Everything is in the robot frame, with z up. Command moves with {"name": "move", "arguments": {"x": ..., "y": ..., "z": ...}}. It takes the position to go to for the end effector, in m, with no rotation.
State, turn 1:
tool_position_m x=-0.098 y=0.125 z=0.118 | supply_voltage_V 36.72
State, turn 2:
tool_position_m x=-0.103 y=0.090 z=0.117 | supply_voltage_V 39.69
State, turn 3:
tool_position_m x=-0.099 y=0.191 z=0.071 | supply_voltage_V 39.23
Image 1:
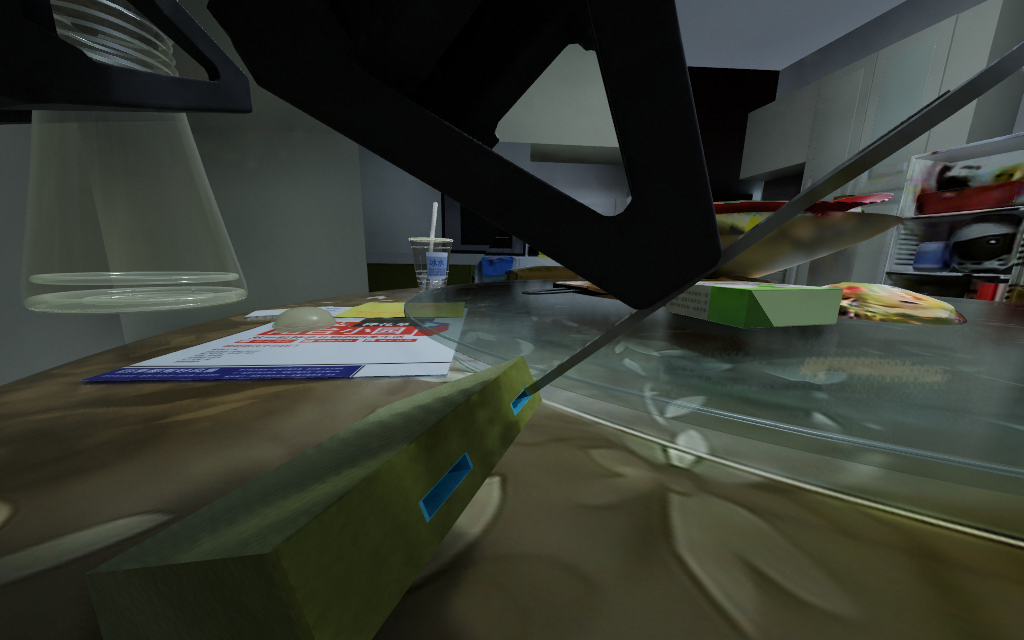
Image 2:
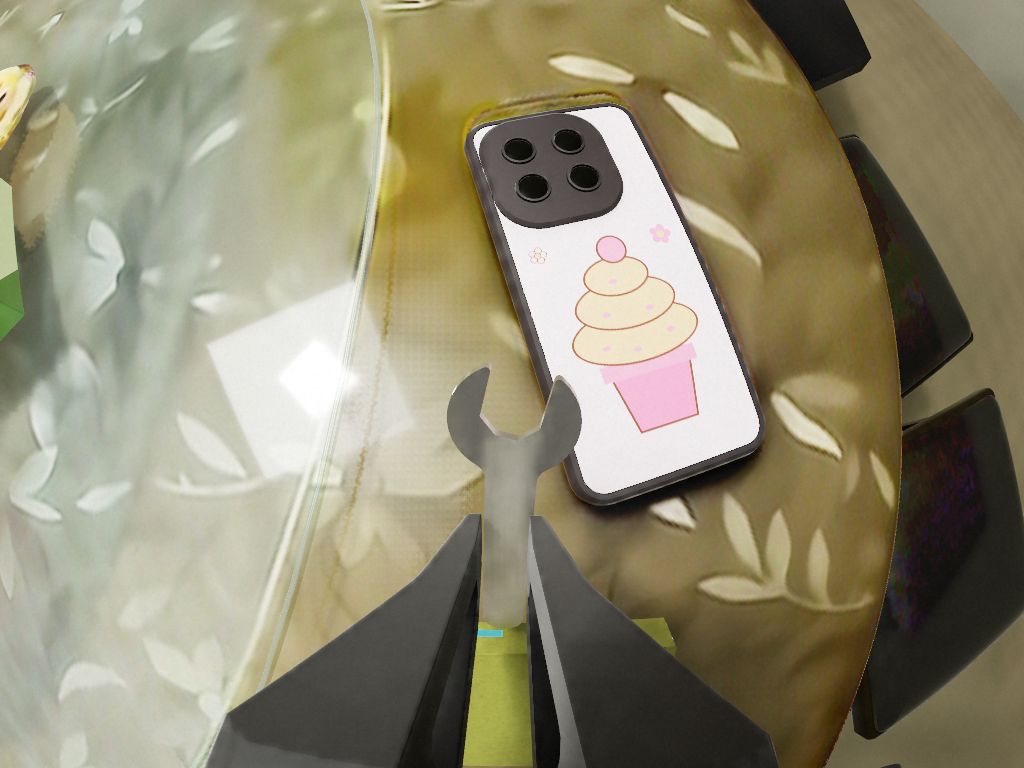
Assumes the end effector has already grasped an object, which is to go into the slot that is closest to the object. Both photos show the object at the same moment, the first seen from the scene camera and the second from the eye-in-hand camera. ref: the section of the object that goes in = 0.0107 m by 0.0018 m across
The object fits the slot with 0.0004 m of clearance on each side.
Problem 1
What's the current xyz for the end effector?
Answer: x=-0.099 y=0.191 z=0.071

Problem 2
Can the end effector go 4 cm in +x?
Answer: {"name": "move", "arguments": {"x": -0.059, "y": 0.191, "z": 0.071}}

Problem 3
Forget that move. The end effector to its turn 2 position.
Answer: {"name": "move", "arguments": {"x": -0.103, "y": 0.090, "z": 0.117}}
